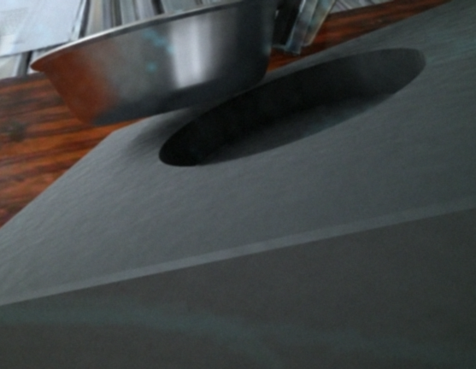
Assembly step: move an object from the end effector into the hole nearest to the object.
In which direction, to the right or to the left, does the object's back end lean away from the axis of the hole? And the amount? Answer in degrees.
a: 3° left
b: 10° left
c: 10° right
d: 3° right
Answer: c

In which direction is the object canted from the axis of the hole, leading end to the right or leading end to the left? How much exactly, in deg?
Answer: left, 10°

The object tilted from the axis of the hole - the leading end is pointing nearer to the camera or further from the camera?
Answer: nearer

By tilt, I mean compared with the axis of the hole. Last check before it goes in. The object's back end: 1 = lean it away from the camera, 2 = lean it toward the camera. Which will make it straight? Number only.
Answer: 2

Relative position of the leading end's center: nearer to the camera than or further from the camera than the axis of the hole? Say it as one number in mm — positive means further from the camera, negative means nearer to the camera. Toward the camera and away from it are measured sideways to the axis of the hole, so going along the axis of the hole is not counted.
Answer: 18.8

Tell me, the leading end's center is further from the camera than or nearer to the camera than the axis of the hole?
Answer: further

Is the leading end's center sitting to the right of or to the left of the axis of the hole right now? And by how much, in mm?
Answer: left, 27.4 mm

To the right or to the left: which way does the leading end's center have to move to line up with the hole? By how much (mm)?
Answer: right, 27.4 mm
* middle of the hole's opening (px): [277, 104]
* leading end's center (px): [172, 106]
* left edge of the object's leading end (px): [89, 126]
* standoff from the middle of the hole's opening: 7.6 mm
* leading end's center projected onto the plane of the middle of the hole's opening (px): [182, 128]
